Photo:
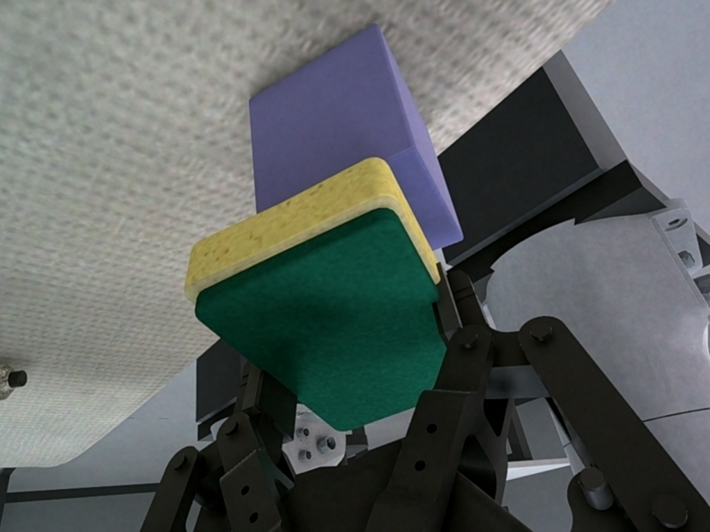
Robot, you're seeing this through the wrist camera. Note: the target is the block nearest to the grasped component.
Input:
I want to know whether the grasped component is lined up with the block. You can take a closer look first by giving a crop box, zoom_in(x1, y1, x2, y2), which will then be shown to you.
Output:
zoom_in(110, 40, 540, 470)
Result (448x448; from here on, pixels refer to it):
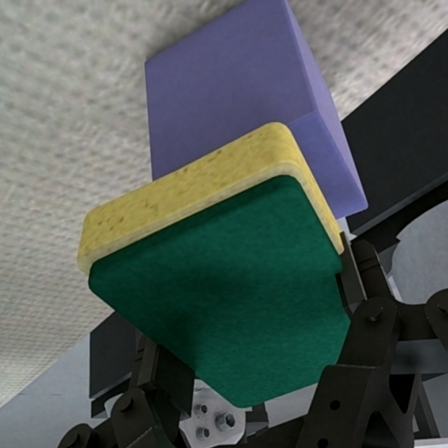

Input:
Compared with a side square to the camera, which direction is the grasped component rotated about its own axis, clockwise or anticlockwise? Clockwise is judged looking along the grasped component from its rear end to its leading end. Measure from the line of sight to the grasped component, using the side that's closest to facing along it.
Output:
Anticlockwise

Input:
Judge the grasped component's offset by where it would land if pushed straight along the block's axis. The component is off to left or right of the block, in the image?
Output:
Left

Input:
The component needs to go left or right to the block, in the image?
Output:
Right

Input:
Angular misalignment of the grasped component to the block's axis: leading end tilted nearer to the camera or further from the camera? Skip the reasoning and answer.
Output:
Further

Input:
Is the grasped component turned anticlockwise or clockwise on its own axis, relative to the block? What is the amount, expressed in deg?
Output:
Clockwise, 1 deg

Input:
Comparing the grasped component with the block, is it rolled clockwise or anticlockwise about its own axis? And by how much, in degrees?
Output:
Clockwise, 1 deg

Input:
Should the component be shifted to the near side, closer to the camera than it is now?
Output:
No

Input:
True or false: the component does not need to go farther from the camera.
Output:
False

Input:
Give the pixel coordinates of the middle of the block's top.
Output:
x=267, y=200

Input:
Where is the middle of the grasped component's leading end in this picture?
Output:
x=249, y=262

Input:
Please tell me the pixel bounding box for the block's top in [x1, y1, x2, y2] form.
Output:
[144, 112, 370, 260]

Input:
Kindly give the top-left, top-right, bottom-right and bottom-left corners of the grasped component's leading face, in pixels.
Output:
x=79, y=213, x=281, y=114, x=377, y=298, x=228, y=354

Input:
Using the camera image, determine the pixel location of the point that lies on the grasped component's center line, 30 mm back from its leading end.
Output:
x=258, y=327

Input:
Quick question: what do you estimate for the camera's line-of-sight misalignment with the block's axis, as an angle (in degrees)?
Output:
56 deg

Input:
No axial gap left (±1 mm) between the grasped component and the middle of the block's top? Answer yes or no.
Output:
No

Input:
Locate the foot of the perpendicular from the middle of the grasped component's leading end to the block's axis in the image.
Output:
x=280, y=262
